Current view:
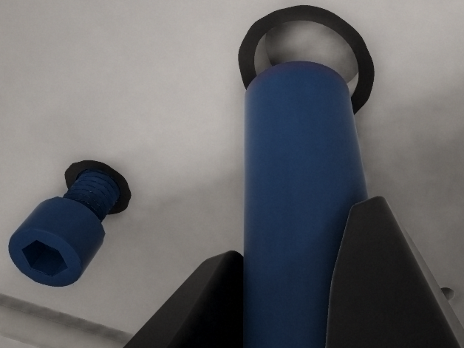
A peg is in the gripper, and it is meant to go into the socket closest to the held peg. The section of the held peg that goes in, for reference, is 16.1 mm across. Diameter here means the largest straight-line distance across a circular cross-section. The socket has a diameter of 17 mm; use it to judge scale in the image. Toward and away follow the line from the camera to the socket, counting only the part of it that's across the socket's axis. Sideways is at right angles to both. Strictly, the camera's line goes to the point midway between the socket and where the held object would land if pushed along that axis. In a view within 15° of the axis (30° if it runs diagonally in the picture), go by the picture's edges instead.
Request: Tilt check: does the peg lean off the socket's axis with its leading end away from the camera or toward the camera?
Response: Toward

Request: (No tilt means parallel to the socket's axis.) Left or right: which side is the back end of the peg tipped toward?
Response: Right

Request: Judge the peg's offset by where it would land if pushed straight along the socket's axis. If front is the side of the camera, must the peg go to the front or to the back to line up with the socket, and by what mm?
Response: To the front, 1.8 mm.

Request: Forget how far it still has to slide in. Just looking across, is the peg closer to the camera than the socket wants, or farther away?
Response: farther away

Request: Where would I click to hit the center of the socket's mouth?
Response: (305, 70)

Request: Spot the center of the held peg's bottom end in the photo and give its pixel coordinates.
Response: (297, 98)

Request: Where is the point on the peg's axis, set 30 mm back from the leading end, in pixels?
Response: (314, 277)

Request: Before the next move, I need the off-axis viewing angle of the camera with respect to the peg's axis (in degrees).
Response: 44°

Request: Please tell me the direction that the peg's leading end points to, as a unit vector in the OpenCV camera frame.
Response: [-0.12, -0.66, 0.74]

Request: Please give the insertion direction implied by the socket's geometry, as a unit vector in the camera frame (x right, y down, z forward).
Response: [0.15, -0.47, 0.87]

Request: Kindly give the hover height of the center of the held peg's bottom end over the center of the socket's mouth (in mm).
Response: 5.9 mm

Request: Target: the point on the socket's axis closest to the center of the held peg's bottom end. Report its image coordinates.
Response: (297, 88)

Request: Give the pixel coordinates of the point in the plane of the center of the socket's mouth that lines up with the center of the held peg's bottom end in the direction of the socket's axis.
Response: (304, 80)

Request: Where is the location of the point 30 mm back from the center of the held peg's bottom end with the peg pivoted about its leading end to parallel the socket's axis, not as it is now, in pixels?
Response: (241, 235)

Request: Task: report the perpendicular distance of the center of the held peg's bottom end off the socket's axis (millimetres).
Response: 1.9 mm

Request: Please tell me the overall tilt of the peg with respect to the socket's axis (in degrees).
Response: 20°
